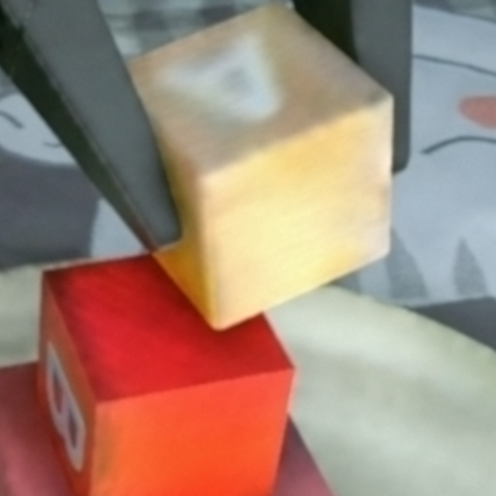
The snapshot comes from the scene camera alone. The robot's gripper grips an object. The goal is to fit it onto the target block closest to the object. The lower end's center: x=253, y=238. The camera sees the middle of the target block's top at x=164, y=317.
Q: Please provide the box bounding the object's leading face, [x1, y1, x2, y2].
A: [122, 151, 393, 335]
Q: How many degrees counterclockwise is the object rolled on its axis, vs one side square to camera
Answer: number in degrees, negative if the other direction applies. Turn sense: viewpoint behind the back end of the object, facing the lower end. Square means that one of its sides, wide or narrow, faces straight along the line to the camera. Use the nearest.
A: 28
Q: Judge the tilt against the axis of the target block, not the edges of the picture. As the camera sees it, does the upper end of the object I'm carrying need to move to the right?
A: Yes
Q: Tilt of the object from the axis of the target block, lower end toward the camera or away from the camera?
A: away
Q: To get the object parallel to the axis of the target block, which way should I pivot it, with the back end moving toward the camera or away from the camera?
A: away
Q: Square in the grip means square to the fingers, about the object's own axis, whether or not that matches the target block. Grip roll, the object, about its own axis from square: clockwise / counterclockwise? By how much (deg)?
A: counterclockwise, 8 deg
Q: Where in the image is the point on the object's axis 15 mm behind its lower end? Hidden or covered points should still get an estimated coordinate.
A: x=248, y=161
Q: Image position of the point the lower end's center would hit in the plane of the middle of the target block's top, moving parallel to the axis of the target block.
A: x=247, y=275
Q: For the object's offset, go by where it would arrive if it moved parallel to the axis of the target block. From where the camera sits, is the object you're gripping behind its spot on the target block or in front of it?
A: Behind
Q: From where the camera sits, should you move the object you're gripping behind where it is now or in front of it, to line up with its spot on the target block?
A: In front
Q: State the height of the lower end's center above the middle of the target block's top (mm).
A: 7.3 mm
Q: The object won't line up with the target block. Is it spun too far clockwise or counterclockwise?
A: It's spun 9° too far counterclockwise.
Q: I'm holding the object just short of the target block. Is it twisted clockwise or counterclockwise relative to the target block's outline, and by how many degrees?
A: Counterclockwise, 9 degrees.
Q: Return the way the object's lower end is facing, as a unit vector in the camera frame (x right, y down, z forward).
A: [0.17, 0.69, 0.70]
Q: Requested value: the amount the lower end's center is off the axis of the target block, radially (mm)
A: 16.5 mm
